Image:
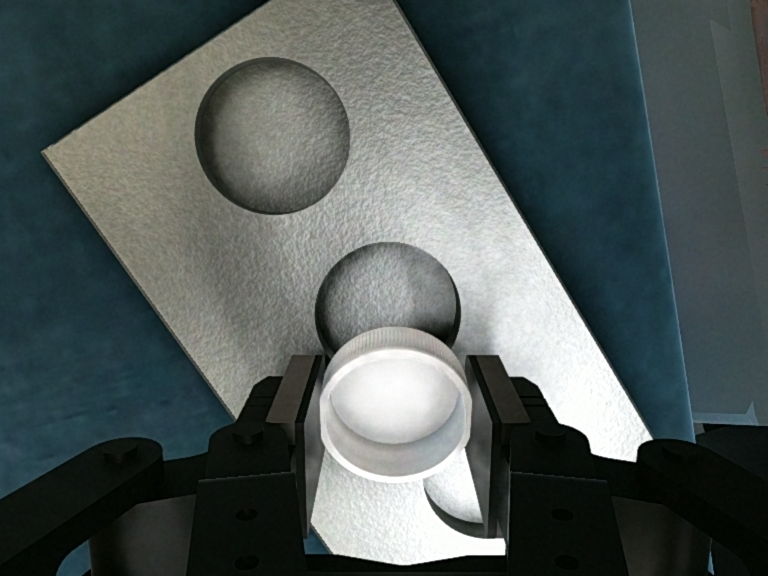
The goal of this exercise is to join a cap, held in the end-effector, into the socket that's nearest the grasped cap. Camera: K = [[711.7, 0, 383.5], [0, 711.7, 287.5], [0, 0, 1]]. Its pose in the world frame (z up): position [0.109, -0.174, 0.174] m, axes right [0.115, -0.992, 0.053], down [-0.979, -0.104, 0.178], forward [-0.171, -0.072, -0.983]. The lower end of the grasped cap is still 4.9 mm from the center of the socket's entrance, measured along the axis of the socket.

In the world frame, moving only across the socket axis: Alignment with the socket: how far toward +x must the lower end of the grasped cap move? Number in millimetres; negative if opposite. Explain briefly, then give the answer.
Move to the right ≈ 2.4 mm, along [0.34, -0.94, 0.00]
Move away from the viewer ≈ -15.0 mm, along [-0.94, -0.34, 0.00]
x: 2.4 × 0.34 + -15.0 × -0.94 = 14.9 mm
So: 14.9
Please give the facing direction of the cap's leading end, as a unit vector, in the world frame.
[0.22, -0.02, -0.97]
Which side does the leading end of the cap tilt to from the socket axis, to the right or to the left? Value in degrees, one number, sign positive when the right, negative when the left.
6
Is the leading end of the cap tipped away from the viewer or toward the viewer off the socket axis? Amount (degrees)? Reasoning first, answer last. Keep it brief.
Leading end at [394, 386]
10 mm back along its center line: [395, 410]
If it were straight, that would be at [397, 401]
The difference has a component of 9.2 px away from the viewer
At about 4.55 px/mm, that's 9.2 / 4.55 = 2.0 mm
Its back end leans asin(2.0 / 10) = 12° that way, so its leading end points toward the viewer
So: 12° toward
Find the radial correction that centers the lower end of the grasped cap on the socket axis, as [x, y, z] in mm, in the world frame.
[14.9, 2.9, 0.0]
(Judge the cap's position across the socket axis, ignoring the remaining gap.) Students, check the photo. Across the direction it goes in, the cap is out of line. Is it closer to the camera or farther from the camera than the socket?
Farther
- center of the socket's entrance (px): [388, 314]
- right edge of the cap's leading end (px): [462, 373]
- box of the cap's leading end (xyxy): [325, 324, 463, 443]
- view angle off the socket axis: 13°
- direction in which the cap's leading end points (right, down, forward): [0.00, -0.39, 0.92]
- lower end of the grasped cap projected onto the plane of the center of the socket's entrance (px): [393, 379]
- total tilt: 13°
